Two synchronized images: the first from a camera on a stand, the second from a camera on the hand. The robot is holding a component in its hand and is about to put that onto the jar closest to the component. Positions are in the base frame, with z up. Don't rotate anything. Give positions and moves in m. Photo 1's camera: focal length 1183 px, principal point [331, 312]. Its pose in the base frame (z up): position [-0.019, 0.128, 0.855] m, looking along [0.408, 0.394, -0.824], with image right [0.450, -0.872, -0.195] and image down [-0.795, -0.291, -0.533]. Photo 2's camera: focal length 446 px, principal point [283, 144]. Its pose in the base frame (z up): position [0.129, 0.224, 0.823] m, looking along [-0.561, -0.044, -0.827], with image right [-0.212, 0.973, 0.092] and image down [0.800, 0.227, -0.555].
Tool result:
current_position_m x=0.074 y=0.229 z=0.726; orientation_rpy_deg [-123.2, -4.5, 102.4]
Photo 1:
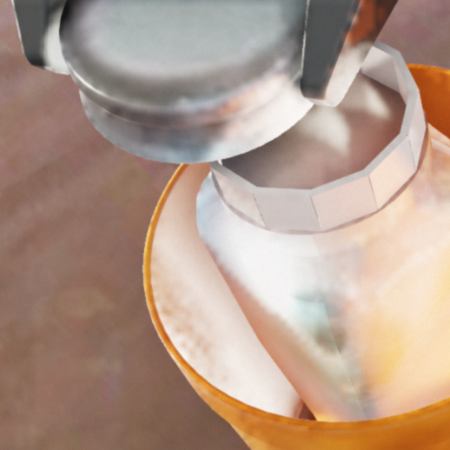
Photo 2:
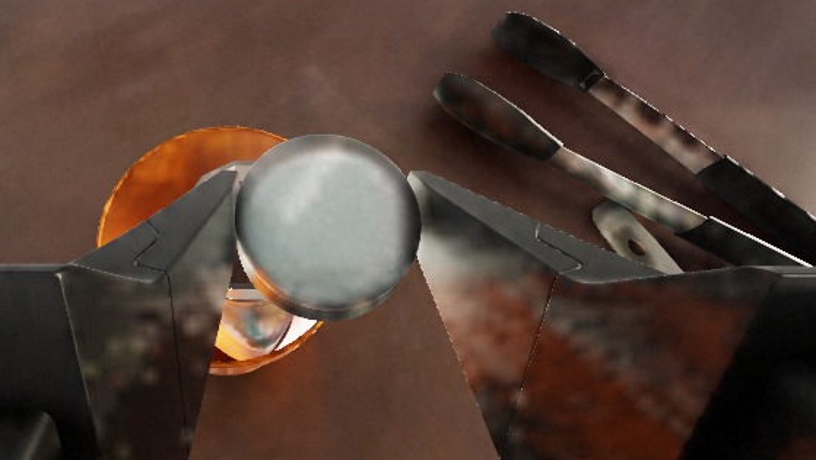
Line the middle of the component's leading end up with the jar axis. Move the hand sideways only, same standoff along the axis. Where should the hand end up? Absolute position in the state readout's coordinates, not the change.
x=0.074 y=0.211 z=0.726
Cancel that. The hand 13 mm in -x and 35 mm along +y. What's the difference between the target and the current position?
x=-0.013 y=0.035 z=0.000
